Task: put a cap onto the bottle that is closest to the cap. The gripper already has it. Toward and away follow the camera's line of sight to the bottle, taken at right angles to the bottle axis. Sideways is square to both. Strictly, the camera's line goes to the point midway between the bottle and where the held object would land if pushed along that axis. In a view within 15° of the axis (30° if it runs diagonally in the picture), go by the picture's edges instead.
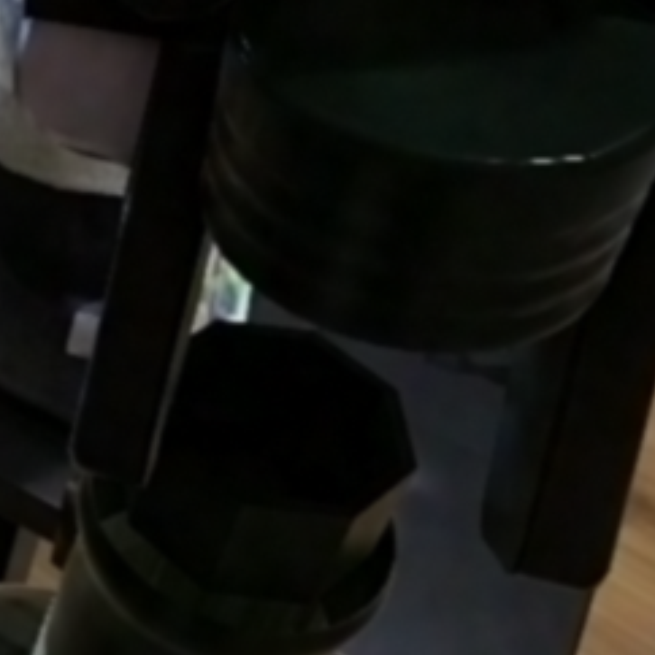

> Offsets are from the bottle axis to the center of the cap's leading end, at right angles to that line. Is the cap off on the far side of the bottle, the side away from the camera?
No
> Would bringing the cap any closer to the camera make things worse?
Yes
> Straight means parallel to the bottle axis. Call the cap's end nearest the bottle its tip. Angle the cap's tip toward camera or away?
toward
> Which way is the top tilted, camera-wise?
Toward the camera.
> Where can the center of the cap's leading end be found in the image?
[397, 215]
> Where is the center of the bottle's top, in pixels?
[281, 412]
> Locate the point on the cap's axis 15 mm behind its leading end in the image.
[447, 59]
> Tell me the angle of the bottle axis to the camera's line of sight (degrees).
46.5°
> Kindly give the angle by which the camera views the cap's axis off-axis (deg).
51.7°
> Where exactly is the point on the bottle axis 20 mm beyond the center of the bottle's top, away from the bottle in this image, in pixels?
[349, 257]
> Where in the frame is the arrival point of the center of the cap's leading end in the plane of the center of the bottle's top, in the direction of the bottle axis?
[293, 446]
